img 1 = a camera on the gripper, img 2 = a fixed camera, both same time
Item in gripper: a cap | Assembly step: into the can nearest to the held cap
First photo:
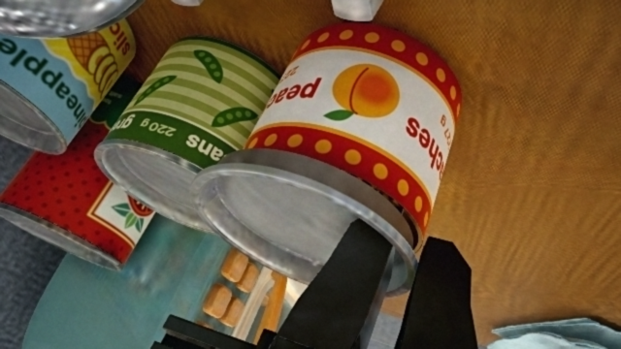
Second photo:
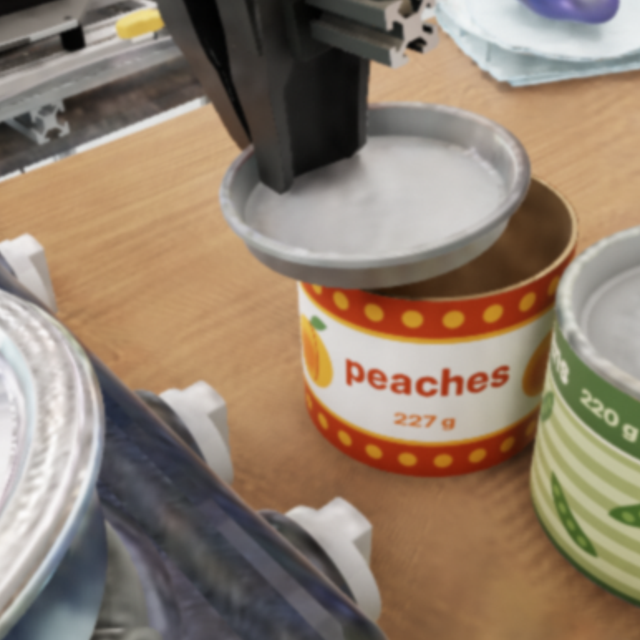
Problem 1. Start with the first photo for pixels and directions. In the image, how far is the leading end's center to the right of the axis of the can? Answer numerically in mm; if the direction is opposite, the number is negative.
-3.4
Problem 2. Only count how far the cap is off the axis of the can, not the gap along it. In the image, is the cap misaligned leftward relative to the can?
Yes
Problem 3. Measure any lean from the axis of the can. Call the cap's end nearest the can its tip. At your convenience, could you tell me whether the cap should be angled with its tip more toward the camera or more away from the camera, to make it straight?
Toward
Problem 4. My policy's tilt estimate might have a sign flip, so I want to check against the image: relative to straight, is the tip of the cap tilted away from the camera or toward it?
The tip is tilted away from the camera.
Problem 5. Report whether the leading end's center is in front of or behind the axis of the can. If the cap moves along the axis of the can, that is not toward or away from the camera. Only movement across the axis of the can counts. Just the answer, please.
in front
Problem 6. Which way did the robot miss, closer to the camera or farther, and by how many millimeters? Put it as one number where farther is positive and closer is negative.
-16.5 mm
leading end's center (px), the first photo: [310, 215]
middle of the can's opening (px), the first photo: [323, 212]
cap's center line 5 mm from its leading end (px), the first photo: [303, 230]
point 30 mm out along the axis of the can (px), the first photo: [288, 298]
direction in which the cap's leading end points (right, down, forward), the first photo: [0.36, -0.79, 0.49]
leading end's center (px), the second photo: [372, 208]
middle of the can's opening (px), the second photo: [433, 221]
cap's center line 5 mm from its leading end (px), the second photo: [371, 188]
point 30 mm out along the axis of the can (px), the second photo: [438, 97]
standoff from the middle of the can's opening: 9.2 mm
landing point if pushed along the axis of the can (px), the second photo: [373, 243]
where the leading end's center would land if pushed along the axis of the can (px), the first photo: [321, 188]
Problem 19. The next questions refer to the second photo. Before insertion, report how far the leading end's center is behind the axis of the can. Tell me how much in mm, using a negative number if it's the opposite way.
-9.8
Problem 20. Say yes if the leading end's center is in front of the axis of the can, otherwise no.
yes
